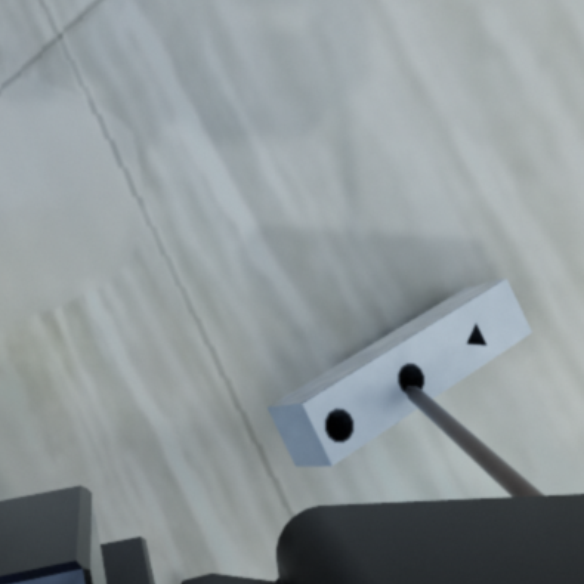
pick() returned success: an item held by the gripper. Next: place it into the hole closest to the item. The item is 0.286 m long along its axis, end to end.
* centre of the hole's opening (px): [411, 379]
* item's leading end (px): [408, 388]
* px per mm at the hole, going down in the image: 3.1
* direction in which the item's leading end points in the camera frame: [-0.10, -0.07, 0.99]
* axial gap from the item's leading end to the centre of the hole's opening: 0.4 mm
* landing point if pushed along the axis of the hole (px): [407, 388]
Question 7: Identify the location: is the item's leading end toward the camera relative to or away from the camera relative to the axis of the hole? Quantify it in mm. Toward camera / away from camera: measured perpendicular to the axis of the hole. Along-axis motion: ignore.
toward, 2.0 mm
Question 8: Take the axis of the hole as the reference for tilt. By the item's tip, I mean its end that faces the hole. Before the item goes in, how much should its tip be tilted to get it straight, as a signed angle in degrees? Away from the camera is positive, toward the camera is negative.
-23.4°
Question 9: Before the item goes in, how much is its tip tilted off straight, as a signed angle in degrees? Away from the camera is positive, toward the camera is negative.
+23.4°
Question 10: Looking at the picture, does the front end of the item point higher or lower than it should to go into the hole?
higher
